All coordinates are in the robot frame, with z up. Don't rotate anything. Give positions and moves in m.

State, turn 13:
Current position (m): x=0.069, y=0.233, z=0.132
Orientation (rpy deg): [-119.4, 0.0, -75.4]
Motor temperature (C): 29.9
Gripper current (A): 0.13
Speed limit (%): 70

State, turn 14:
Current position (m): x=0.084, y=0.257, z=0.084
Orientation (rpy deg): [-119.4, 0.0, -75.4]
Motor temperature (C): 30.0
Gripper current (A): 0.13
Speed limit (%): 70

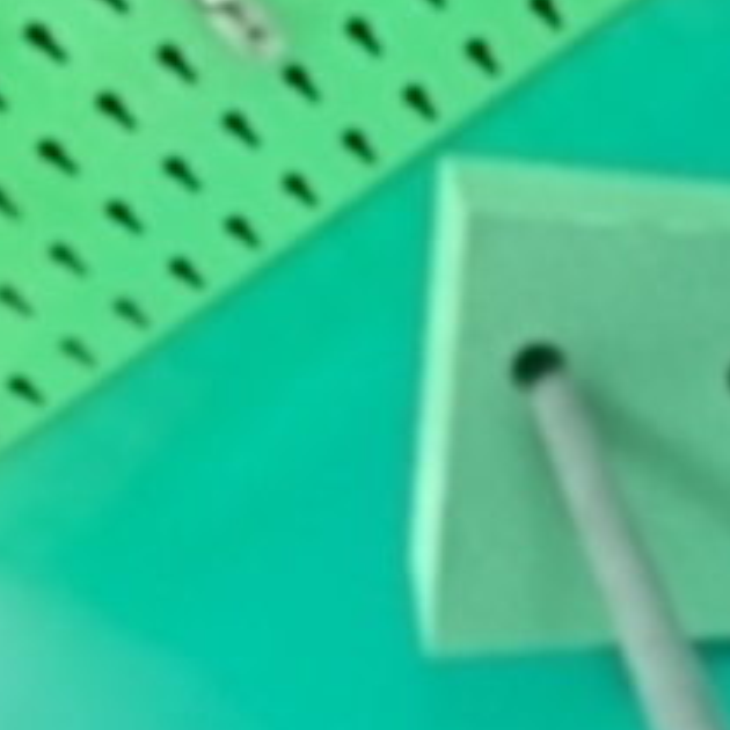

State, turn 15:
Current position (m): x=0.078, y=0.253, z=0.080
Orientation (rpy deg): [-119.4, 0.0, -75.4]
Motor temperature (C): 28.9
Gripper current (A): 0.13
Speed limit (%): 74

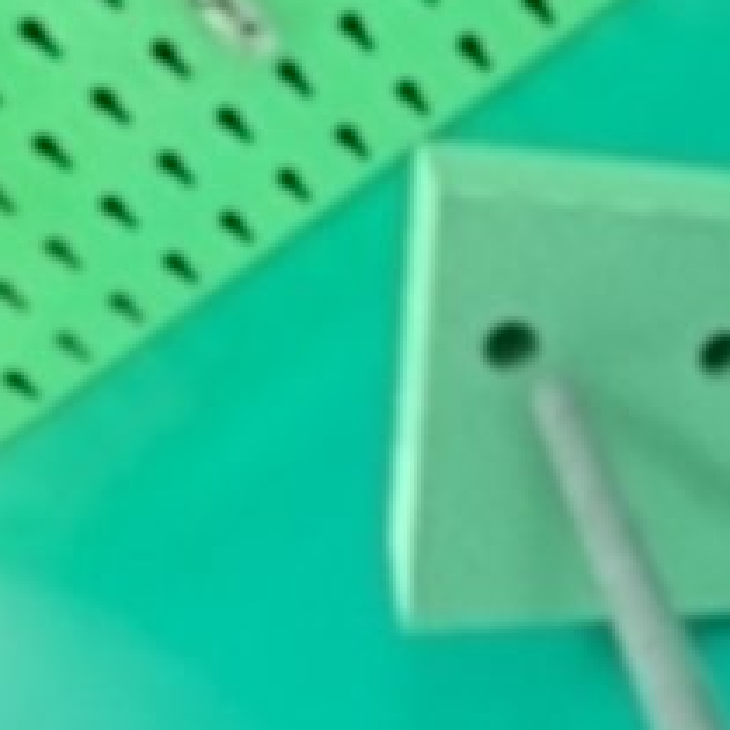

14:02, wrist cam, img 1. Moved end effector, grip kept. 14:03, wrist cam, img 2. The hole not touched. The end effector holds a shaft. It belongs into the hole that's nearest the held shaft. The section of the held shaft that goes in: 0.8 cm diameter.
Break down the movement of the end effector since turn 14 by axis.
x=-0.006, y=-0.004, z=-0.004
